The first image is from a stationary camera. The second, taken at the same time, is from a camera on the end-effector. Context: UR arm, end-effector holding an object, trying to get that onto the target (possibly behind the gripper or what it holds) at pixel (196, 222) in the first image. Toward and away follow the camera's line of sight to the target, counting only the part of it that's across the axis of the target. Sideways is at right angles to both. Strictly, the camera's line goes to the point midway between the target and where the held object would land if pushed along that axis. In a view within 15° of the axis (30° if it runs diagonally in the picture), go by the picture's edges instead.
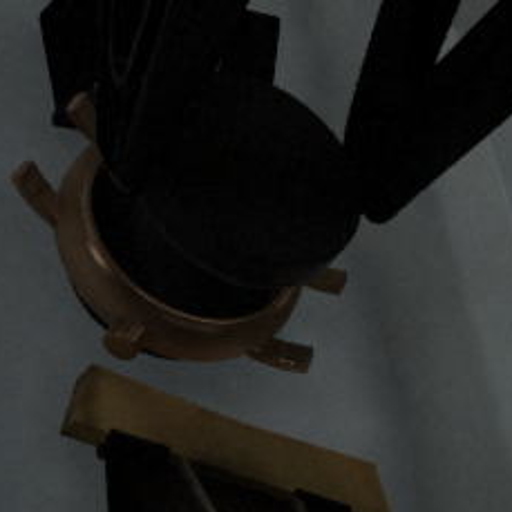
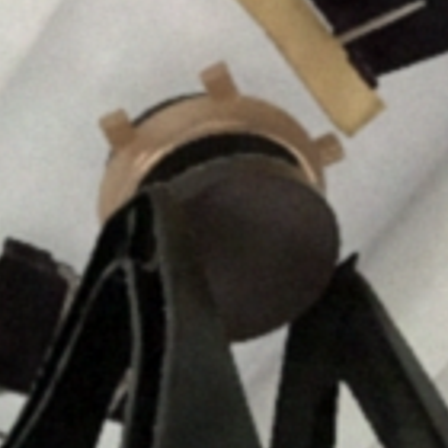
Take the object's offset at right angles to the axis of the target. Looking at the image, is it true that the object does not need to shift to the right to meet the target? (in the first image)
Yes
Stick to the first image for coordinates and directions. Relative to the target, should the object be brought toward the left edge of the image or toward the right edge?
It should be brought toward the left edge.
